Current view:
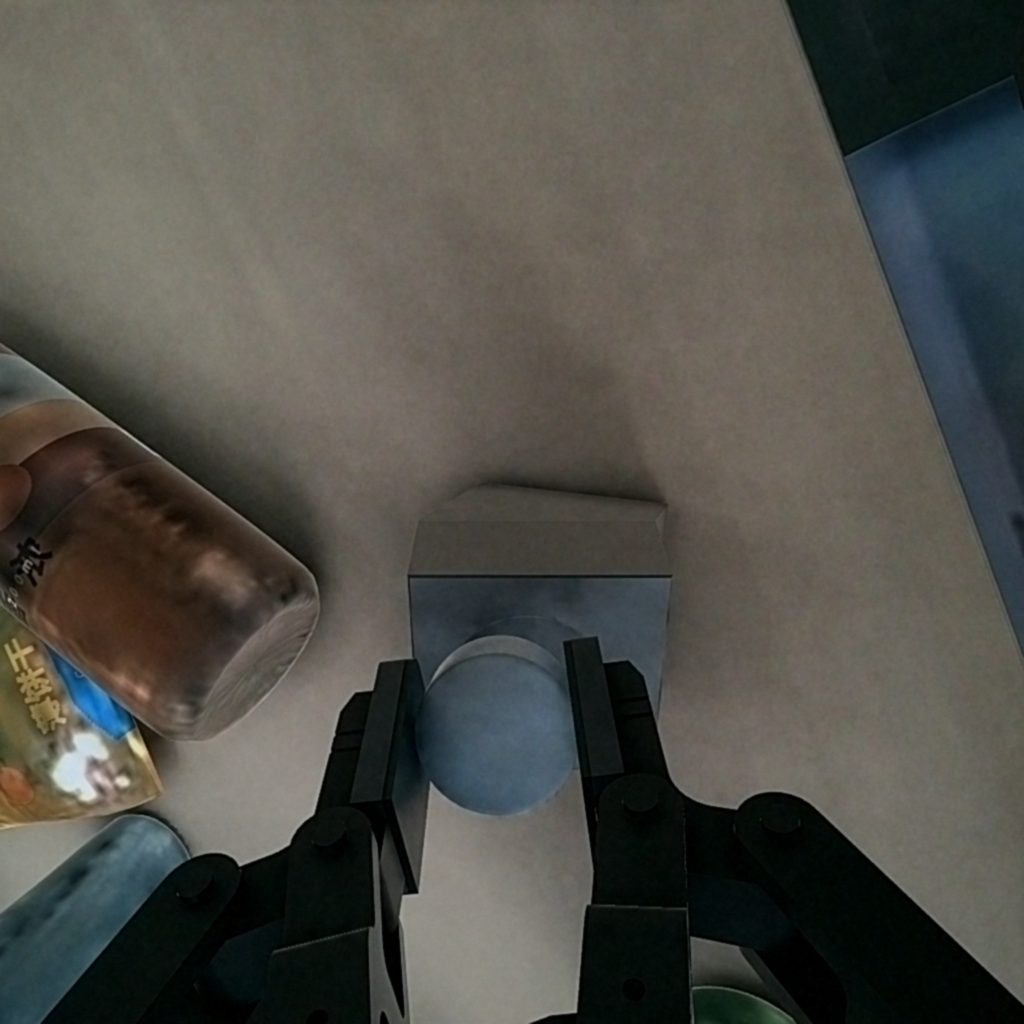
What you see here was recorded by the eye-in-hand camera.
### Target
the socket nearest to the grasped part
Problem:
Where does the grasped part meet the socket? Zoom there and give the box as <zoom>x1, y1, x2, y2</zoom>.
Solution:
<zoom>310, 490, 690, 870</zoom>
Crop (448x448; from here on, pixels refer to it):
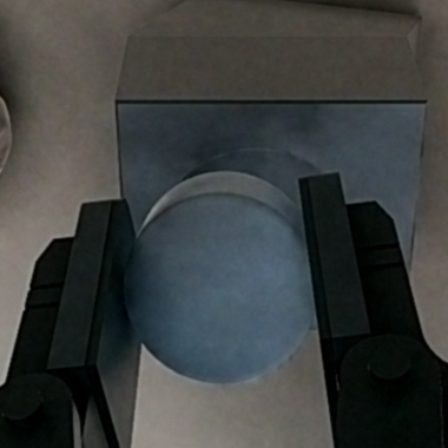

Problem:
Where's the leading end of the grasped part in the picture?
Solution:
(226, 257)

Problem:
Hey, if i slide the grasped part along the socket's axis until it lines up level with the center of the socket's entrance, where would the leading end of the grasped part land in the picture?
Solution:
(226, 180)

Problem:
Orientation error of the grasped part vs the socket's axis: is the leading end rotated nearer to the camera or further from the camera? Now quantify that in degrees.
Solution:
23° further

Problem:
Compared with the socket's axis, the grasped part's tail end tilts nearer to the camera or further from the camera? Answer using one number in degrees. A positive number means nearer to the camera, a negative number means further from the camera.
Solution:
23

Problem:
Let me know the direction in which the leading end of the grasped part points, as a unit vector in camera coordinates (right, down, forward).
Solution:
[0.04, -0.06, 1.00]

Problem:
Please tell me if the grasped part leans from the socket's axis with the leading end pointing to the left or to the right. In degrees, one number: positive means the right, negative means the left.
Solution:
2

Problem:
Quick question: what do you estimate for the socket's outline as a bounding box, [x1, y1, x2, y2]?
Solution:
[167, 148, 342, 289]

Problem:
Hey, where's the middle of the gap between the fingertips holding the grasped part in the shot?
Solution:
(219, 256)

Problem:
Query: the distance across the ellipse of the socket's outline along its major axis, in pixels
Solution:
175

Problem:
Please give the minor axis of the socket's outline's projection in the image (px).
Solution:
140

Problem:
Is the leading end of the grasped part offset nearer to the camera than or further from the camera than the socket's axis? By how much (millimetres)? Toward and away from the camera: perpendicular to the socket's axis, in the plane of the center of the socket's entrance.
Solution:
10 mm nearer

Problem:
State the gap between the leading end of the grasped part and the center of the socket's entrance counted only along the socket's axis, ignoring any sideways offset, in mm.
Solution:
22

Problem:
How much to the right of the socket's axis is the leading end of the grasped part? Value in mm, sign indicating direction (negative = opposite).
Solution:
-5

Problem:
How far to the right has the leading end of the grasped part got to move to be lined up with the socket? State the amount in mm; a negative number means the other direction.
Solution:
5

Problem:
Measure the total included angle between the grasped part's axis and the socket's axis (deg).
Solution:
23

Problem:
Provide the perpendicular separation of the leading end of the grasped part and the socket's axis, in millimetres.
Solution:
11
